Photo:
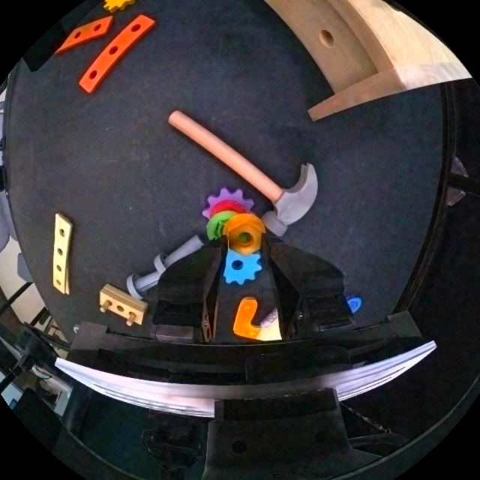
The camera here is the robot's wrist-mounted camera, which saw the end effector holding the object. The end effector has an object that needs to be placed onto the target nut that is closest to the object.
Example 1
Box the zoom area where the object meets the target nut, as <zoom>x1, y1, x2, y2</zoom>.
<zoom>190, 180, 330, 320</zoom>
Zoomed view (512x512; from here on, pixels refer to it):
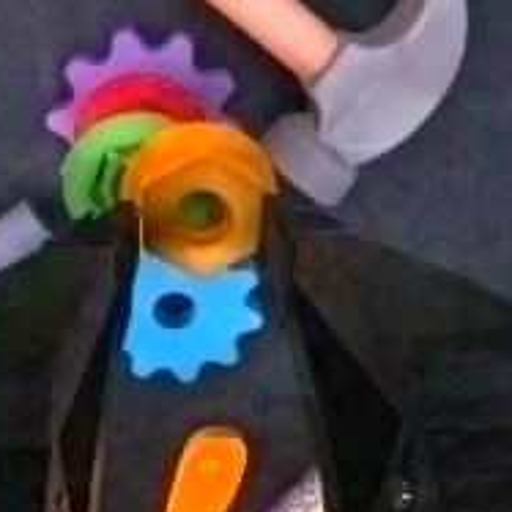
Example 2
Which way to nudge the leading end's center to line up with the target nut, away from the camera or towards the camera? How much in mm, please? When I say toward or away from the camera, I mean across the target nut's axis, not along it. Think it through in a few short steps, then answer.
Leading end at (198, 196), target nut at (139, 188)
Gap along the axis ≈ 2.9 mm
Pushed straight on, it lands at (198, 191)
Its miss has a component of 3.9 px away from the camera
Scale that way ≈ 4.19 px/mm
Offset = 3.9 / 4.19 = 0.9 mm
Answer: towards, 0.9 mm
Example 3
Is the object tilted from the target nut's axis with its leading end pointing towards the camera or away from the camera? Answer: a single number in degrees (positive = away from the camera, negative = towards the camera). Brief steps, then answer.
Leading end at (198, 196)
10 mm back along its center line: (201, 215)
If it were straight, that would be at (201, 215)
The difference has a component of 0.2 px away from the camera
At about 4.46 px/mm, that's 0.2 / 4.46 = 0.0 mm
Its back end leans asin(0.0 / 10) = 0° that way
Answer: 0
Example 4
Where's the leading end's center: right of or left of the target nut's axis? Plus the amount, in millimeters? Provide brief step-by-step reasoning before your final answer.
Leading end at (198, 196), target nut at (139, 188)
Gap along the axis ≈ 2.9 mm
Pushed straight on, it lands at (198, 191)
Its miss has a component of 58.4 px right
Scale that way ≈ 4.51 px/mm
Offset = 58.4 / 4.51 = 12.9 mm
Answer: right, 12.9 mm
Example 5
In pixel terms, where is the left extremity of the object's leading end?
(119, 198)
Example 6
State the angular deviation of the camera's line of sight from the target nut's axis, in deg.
22 degrees
